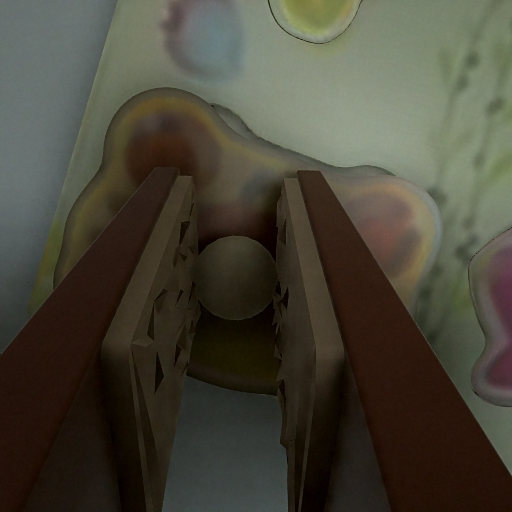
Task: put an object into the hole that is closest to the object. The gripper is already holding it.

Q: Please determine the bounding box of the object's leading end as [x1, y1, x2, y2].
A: [64, 96, 433, 414]

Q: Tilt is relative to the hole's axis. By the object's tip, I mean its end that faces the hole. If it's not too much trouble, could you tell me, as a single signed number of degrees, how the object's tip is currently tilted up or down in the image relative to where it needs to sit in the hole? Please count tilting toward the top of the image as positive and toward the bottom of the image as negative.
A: -2°

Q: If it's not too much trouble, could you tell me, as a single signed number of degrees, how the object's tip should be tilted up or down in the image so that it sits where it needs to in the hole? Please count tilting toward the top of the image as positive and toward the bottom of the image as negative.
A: +2°

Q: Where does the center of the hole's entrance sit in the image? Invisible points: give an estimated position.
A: [267, 236]

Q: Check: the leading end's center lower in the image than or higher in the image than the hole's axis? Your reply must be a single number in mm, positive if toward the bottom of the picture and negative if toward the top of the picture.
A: 1.9

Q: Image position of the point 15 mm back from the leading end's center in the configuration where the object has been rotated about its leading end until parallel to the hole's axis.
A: [250, 279]

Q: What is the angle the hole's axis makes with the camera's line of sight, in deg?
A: 7°

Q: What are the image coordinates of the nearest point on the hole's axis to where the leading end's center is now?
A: [273, 250]

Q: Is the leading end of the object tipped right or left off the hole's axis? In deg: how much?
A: 0°

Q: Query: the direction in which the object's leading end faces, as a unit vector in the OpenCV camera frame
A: [-0.02, -0.13, 0.99]

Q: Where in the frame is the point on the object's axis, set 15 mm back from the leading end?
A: [250, 276]

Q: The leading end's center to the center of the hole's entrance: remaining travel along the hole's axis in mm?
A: Can't tell exactly when looking along the axis: roughly 13 to 24 mm. A side view would help.

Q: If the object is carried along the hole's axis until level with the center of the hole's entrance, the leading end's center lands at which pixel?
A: [248, 244]

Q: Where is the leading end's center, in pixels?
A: [249, 261]
